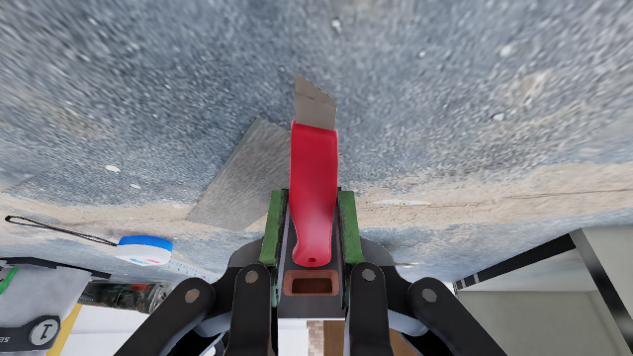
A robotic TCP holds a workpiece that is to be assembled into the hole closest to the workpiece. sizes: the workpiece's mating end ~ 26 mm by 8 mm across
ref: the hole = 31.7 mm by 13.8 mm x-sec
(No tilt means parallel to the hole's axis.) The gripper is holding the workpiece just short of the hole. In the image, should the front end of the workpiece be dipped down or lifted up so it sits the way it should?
up
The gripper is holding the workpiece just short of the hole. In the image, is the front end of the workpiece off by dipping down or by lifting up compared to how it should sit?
down
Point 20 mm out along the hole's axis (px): [310, 277]
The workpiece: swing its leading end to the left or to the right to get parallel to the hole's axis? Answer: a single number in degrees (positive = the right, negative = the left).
1.2
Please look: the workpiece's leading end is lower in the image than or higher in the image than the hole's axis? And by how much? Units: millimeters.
Higher, 13.0 mm
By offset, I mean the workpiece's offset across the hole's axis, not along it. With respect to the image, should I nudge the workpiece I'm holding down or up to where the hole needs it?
down
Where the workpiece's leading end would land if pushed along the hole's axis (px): [311, 263]
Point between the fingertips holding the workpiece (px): [312, 206]
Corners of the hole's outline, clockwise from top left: [289, 272], [333, 271], [334, 293], [288, 293]
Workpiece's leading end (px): [311, 262]
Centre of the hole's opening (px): [311, 282]
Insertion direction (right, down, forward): [0.01, 0.52, 0.85]
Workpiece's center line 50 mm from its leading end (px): [311, 227]
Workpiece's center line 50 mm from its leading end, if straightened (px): [309, 241]
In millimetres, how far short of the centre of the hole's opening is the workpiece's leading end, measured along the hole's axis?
Can't tell exactly from nearly end-on: about 0 to 14 mm. A look from the side would help.
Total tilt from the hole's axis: 9.4°
